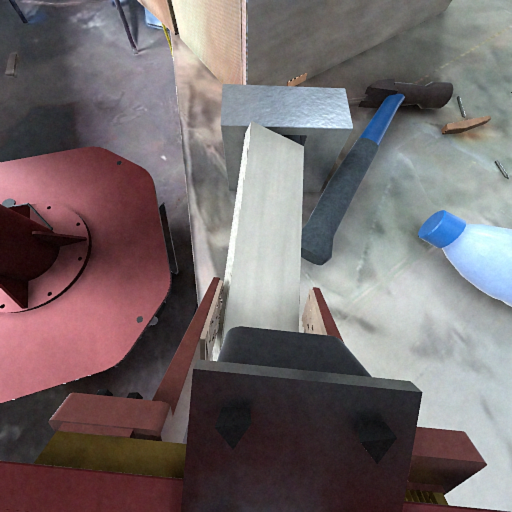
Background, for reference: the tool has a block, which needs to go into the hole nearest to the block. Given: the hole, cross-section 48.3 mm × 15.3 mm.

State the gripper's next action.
Swing the block's tail end 6° right, pivoting on its leading end. Roll it 22° counterclockwise, as seen from its tail end. Move the block 5.2 mm away from the camera. Then push it straight in.
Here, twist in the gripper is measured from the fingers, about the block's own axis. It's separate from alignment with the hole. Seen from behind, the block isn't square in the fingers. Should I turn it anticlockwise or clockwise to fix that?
anticlockwise
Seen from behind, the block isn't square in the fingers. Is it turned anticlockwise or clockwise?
clockwise
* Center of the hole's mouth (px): (274, 142)
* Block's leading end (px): (275, 139)
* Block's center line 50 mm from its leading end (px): (270, 195)
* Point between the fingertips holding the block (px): (264, 300)
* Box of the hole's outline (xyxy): [243, 133, 307, 151]
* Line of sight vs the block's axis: 43°
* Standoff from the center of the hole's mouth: 2.6 mm
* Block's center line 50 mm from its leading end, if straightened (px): (278, 196)
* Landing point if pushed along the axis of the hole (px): (275, 137)
